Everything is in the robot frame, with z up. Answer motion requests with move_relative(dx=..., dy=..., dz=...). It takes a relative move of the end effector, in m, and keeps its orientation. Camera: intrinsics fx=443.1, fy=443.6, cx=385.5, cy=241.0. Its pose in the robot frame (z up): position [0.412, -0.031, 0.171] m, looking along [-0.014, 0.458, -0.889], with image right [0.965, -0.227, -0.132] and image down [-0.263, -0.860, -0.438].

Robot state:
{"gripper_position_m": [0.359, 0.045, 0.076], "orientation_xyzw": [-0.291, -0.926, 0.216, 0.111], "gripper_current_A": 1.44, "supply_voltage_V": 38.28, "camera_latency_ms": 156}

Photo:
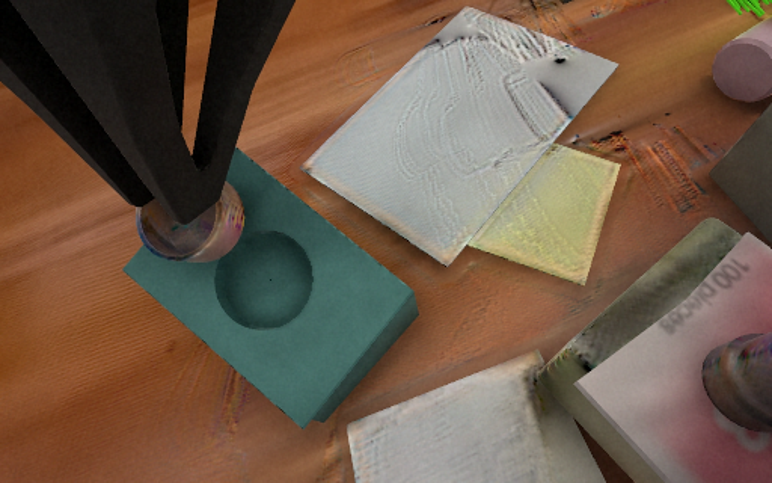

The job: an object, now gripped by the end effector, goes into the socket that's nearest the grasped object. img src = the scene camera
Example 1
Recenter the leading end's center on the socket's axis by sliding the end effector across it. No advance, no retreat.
move_relative(dx=0.011, dy=-0.020, dz=-0.008)
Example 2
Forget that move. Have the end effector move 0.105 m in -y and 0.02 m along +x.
move_relative(dx=0.020, dy=-0.105, dz=0.000)
